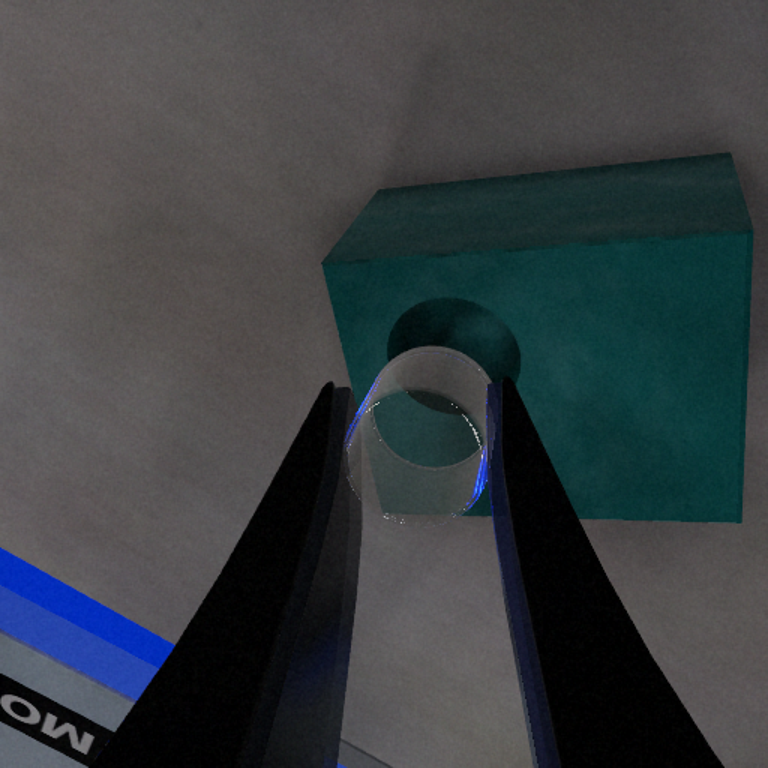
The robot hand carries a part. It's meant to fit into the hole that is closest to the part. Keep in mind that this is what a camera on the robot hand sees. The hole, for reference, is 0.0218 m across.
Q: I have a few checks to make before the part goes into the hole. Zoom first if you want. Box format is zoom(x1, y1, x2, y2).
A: zoom(240, 240, 600, 600)
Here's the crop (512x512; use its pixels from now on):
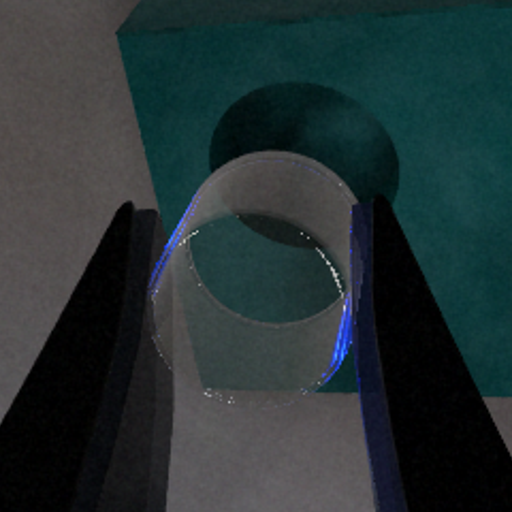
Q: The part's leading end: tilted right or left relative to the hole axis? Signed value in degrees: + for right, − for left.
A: 0
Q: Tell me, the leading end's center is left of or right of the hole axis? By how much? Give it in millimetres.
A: left, 0.1 mm
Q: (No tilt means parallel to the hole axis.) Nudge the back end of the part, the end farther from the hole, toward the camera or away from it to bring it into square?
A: Away from it
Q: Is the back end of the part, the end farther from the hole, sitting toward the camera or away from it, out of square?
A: Toward the camera
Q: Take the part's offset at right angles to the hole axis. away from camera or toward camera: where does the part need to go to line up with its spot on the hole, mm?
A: toward camera, 6.1 mm
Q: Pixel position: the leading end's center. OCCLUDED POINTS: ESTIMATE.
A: (274, 240)
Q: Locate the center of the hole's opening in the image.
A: (302, 168)
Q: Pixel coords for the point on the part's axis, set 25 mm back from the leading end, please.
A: (249, 313)
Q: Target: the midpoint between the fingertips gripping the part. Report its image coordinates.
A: (260, 228)
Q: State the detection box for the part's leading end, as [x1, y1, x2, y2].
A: [184, 151, 366, 327]
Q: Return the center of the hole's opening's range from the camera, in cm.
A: 13.1 cm
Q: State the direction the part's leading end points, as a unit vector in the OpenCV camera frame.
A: [0.15, -0.23, 0.96]
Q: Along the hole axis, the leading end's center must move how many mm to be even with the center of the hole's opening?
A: 6.4 mm
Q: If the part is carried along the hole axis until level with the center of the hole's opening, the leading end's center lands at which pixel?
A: (286, 210)
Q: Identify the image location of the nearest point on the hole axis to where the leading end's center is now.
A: (291, 198)
